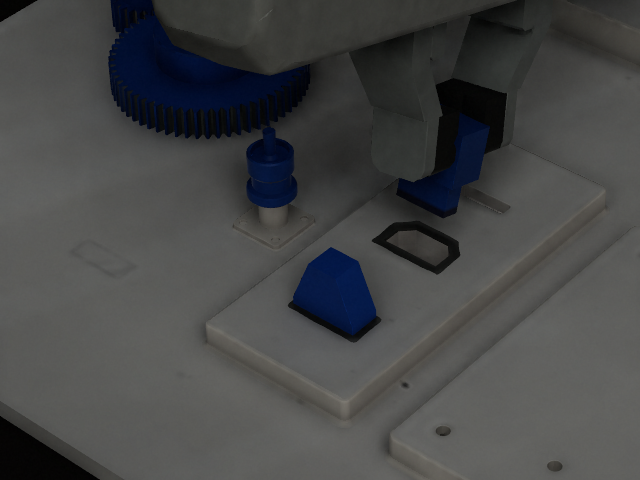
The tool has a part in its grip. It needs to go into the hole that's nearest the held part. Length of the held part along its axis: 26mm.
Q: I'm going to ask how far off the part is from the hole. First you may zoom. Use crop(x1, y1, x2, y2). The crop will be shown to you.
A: crop(360, 130, 530, 300)
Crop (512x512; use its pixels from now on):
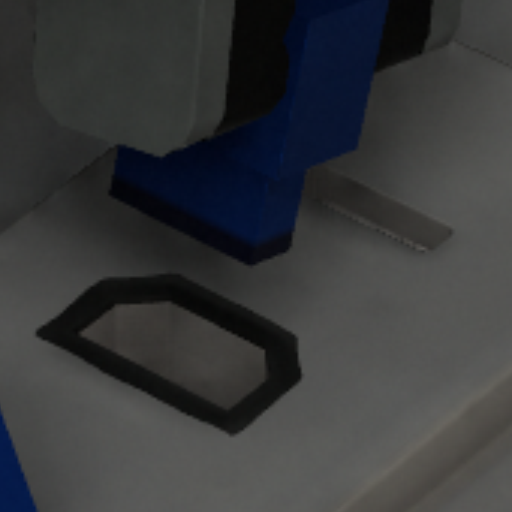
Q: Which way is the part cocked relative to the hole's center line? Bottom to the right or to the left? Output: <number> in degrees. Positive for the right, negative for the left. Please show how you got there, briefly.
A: Bottom at (205, 219)
10 mm back along its center line: (226, 121)
If it were straight, that would be at (206, 132)
The difference has a component of 20.0 px to the right
At about 11.13 px/mm, that's 20.0 / 11.13 = 1.8 mm
Its back end leans asin(1.8 / 10) = 10° that way, so its bottom points to the left
Final answer: -10
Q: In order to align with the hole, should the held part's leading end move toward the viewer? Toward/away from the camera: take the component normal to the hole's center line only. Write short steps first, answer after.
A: Bottom at (205, 219), hole at (184, 344)
Gap along the axis ≈ 15.8 mm
Pushed straight in, it lands at (205, 354)
Its miss has a component of 9.8 px toward the viewer
Scale that way ≈ 6.83 px/mm
Offset = 9.8 / 6.83 = 1.4 mm
Final answer: no
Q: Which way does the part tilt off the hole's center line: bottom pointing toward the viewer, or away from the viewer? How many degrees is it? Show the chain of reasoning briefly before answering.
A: If it were straight, the part would be seen about 52° from end-on
It's seen about 65° from end-on
Its back end leans 65 - 52 = 13° away from the viewer, so its bottom points toward the viewer
Final answer: 13° toward
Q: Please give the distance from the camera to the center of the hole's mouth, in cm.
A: 63.5 cm
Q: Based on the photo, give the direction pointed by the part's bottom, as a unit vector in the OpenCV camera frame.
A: [-0.16, 0.88, 0.45]
